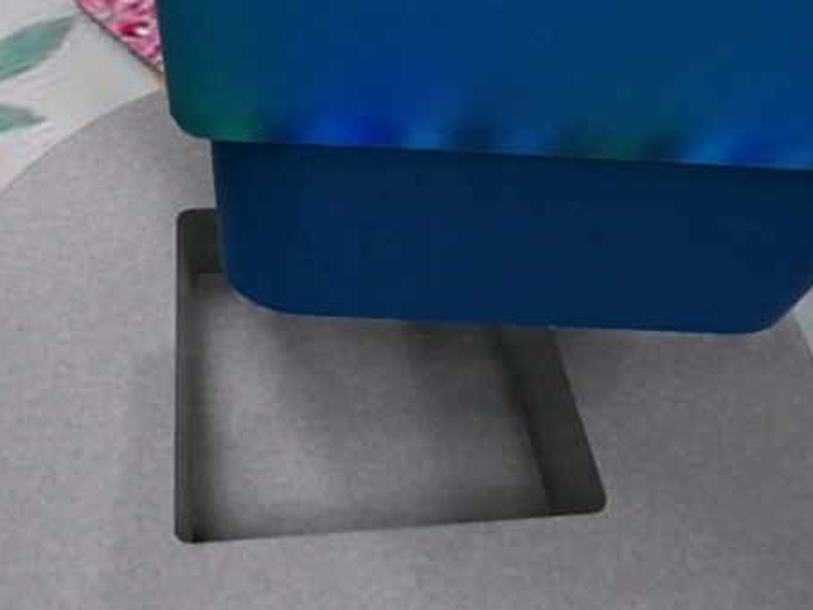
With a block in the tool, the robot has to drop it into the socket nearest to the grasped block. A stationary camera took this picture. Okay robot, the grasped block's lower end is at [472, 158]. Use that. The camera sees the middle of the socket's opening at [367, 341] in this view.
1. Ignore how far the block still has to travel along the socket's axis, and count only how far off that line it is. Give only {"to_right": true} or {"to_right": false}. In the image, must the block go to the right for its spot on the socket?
{"to_right": false}
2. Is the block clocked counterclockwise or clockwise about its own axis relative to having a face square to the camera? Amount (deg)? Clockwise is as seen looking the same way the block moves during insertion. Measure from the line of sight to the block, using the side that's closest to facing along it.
17 deg counterclockwise
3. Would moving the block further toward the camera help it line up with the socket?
Yes
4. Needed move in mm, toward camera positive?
11.3 mm
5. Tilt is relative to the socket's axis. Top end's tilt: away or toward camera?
away
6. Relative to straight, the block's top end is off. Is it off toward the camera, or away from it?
away
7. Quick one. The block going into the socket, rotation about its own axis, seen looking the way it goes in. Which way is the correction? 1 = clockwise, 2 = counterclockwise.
2
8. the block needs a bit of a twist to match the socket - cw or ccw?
ccw
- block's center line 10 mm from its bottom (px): [498, 72]
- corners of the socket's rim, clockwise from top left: [175, 208], [508, 192], [611, 512], [173, 546]
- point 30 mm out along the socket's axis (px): [400, 192]
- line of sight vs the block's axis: 61 deg
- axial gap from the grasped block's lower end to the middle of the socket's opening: 27.5 mm
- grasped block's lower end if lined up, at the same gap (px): [397, 209]
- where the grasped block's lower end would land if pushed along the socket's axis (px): [425, 298]
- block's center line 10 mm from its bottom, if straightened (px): [499, 80]
